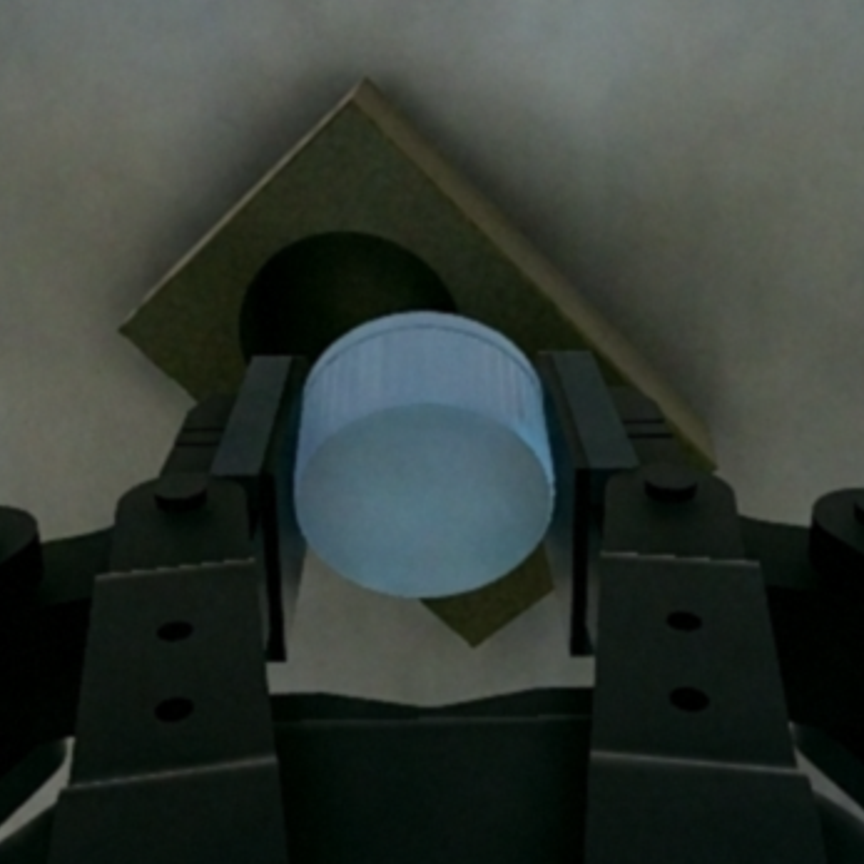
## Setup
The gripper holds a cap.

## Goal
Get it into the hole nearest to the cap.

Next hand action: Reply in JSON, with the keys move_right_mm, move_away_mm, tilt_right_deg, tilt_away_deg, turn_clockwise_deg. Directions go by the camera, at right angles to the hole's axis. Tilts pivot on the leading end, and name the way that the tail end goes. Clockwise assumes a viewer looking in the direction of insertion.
{"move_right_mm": -12.3, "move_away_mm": 3.9, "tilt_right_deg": -8, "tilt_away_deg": -7, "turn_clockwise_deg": 0}
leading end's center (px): [422, 413]
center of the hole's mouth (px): [349, 338]
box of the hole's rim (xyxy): [238, 231, 462, 437]
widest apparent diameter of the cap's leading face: 242 px
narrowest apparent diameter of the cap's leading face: 193 px
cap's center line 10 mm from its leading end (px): [423, 463]
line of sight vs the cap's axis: 37°
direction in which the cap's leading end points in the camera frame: [-0.02, -0.54, 0.84]
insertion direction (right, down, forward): [0.09, -0.40, 0.91]

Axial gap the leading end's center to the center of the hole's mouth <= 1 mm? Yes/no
no
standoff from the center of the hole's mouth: 23.2 mm
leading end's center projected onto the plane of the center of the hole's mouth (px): [438, 338]
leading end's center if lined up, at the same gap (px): [322, 412]
